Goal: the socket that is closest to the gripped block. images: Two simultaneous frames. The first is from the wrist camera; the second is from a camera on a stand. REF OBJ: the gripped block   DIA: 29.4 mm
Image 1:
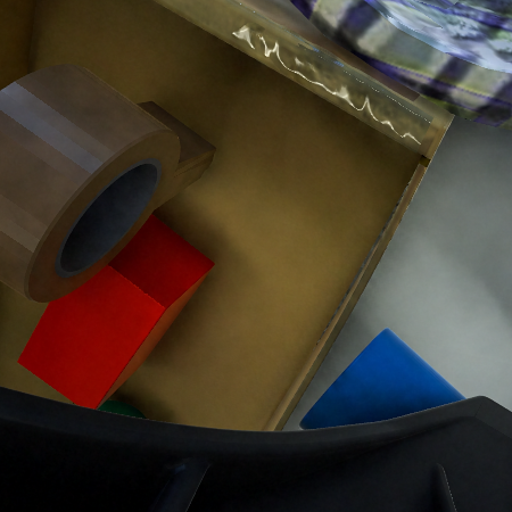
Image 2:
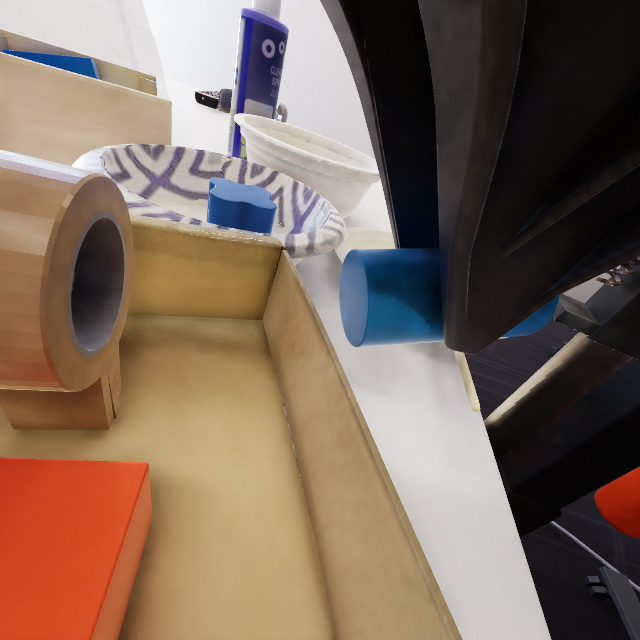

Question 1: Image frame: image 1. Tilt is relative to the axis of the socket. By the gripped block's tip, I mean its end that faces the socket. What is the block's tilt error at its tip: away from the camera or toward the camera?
The tip is off by 9.8° away from the camera.

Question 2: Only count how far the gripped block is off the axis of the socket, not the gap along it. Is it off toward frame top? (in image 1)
Yes

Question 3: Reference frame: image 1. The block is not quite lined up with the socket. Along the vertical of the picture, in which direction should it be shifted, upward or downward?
Downward

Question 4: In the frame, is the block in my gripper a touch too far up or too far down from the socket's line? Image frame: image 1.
up

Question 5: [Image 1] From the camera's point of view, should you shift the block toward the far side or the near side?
The far side

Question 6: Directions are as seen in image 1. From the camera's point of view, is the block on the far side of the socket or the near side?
The near side

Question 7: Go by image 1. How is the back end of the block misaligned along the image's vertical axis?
Tilted down

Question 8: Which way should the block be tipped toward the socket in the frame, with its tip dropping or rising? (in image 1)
dropping
